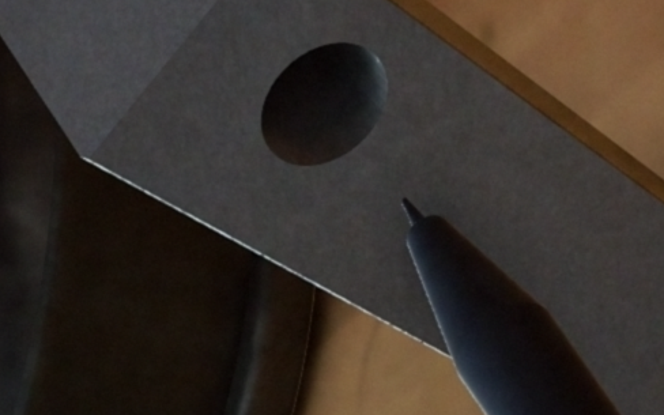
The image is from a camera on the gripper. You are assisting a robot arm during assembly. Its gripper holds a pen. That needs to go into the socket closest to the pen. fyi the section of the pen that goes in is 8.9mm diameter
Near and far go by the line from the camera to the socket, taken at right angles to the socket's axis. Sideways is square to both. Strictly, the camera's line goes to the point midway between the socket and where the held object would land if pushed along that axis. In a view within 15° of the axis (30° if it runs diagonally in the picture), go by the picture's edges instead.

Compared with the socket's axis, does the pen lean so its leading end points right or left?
right
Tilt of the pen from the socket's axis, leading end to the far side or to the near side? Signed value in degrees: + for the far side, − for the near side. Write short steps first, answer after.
If it were straight, the pen would be seen about 45° from end-on
It's seen about 46° from end-on
Its rear end leans 46 - 45 = 1° to the far side, so its leading end points to the near side
=> -1
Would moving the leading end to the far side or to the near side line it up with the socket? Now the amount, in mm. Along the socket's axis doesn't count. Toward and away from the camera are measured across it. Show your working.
Leading end at (403, 199), socket at (325, 105)
Gap along the axis ≈ 10.5 mm
Pushed straight in, it lands at (350, 140)
Its miss has a component of 42.6 px to the far side
Scale that way ≈ 7.99 px/mm
Offset = 42.6 / 7.99 = 5.3 mm
=> near side, 5.3 mm
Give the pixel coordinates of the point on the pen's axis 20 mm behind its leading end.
(505, 346)
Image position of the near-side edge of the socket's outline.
(288, 64)
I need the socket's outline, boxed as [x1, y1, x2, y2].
[261, 42, 387, 165]
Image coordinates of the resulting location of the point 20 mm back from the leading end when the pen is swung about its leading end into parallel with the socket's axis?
(522, 331)
